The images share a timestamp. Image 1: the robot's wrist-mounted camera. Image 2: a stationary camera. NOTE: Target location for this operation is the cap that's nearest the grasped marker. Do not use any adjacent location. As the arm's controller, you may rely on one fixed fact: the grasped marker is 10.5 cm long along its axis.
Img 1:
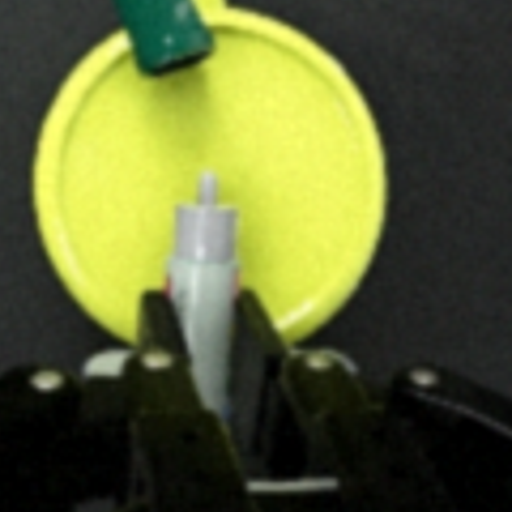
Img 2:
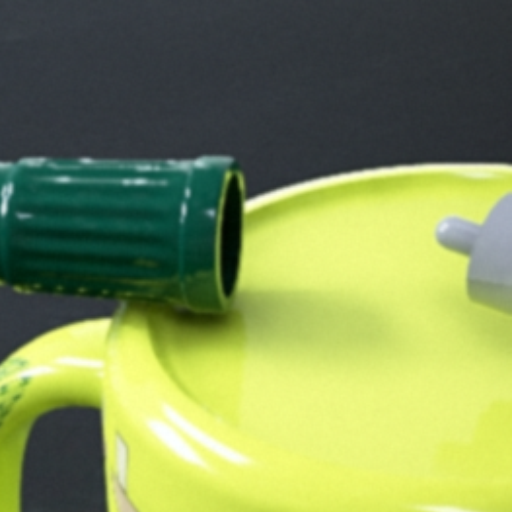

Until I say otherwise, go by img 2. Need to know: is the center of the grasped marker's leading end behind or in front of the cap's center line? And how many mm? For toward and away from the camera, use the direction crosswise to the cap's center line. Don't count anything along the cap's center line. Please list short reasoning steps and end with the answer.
Img 2: leading end at [436, 227], cap at [231, 235]
Img 1: leading end at [208, 171], cap at [179, 64]
Let g be the gap along the axis, d the offset away from img 2's camera, and s the offset downward in img 2
s ≈ -2.1 mm
In img 2 it looks 23.4 mm out along the axis: 0.98 g + 0.18 d = 23.4
In img 1 it looks -2.3 mm across the axis (right is positive): 0.8 d - 0.6 s = -2.3
Solving: g = 24.7 mm, d = -4.4 mm
Answer: 4.4 mm in front
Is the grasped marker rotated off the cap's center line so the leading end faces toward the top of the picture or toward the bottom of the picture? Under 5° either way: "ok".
Up
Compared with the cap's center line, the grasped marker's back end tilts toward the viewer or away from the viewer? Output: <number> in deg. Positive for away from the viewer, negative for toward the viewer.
-17
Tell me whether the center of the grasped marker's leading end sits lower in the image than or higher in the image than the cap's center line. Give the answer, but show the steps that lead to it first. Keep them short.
Leading end at [436, 227], cap at [231, 235]
Gap along the axis ≈ 24.6 mm
Pushed straight in, it lands at [225, 217]
Its miss has a component of 18.1 px toward the top of the picture
Scale that way ≈ 8.46 px/mm
Offset = 18.1 / 8.46 = 2.1 mm
Answer: Higher
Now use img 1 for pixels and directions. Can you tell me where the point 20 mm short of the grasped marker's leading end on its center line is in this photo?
[204, 264]
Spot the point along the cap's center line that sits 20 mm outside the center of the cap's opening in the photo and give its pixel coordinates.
[211, 148]
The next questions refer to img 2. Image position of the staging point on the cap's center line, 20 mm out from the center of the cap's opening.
[400, 244]
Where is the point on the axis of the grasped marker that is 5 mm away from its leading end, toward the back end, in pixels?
[476, 241]
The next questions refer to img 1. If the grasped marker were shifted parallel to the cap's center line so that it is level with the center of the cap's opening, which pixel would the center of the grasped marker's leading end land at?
[167, 65]
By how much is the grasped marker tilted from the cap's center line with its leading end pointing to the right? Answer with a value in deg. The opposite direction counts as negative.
23
